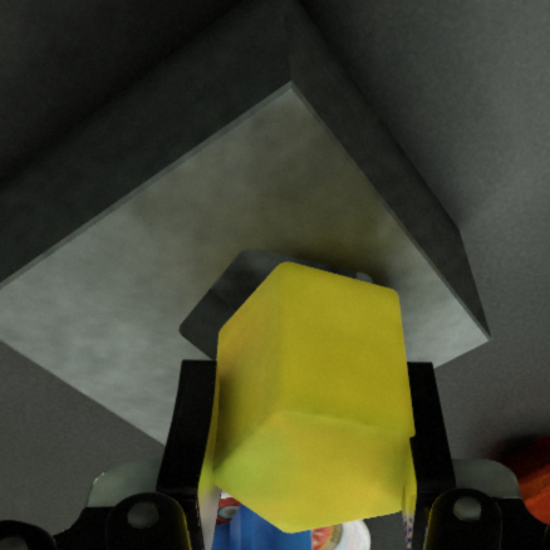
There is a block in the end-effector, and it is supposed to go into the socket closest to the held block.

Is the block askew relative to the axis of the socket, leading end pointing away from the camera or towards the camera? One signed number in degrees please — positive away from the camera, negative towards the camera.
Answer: 0.7
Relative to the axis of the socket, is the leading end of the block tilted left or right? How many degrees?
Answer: Right, 3.5 degrees
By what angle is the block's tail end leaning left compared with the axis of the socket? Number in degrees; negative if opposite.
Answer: 3.5
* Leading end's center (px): (315, 332)
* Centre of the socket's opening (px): (284, 326)
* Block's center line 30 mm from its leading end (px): (318, 438)
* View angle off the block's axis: 43.8 degrees
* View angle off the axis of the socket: 43.9 degrees
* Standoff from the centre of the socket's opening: 2 mm
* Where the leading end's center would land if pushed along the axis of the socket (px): (315, 325)
